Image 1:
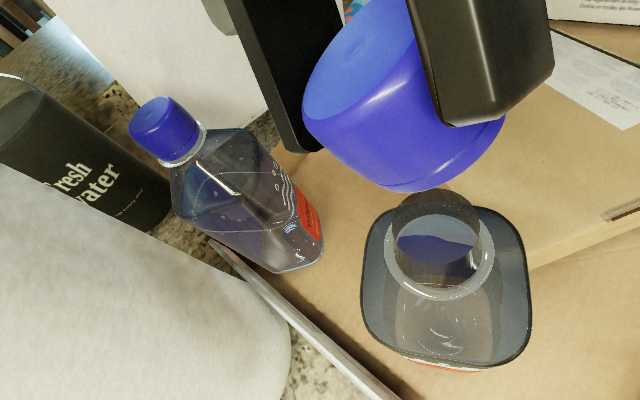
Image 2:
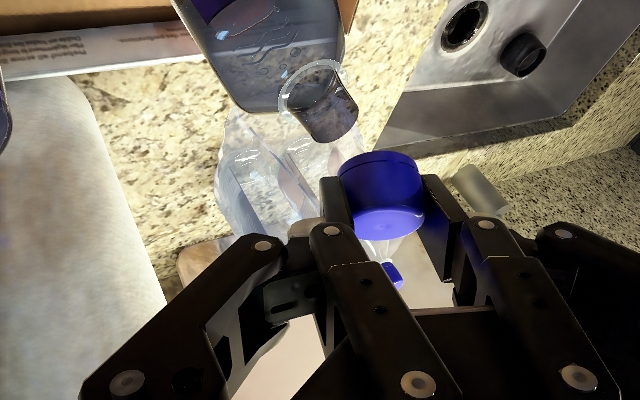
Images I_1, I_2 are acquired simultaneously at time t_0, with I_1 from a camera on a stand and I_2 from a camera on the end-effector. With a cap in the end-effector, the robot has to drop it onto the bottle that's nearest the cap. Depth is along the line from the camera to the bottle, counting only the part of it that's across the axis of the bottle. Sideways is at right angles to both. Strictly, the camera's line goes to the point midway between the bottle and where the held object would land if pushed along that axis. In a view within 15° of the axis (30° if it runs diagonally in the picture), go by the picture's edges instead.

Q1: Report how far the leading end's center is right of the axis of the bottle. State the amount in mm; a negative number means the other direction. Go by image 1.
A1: +0.5

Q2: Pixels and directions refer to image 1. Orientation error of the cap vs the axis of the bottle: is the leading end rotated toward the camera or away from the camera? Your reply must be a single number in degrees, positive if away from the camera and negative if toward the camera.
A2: -3

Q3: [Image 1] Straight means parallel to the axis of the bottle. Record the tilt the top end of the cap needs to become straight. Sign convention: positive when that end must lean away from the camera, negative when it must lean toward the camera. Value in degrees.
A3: -3°

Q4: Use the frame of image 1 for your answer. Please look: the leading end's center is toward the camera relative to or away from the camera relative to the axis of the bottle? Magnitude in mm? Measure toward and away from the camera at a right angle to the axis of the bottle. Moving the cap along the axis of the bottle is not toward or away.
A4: away, 5.9 mm

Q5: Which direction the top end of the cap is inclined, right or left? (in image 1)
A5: It is inclined to the left.
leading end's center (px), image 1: (428, 129)
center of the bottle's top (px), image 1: (433, 223)
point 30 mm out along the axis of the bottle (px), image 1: (428, 159)
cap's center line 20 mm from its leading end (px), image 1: (363, 59)
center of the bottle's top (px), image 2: (335, 122)
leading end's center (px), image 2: (376, 171)
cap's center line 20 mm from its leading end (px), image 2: (382, 221)
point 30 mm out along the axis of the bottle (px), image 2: (375, 175)
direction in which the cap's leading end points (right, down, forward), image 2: [-0.04, -0.89, 0.46]
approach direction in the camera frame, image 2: [-0.48, -0.74, 0.47]
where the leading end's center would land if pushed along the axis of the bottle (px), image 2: (332, 113)
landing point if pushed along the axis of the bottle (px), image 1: (434, 204)

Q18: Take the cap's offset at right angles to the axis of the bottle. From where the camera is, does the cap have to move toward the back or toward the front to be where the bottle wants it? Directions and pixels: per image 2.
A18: back

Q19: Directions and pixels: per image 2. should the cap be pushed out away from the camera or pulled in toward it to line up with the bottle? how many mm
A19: pushed out away from the camera, 5.8 mm

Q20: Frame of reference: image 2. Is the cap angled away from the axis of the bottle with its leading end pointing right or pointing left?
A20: right

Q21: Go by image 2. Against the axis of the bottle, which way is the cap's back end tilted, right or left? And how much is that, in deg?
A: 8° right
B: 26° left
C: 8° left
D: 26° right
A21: B
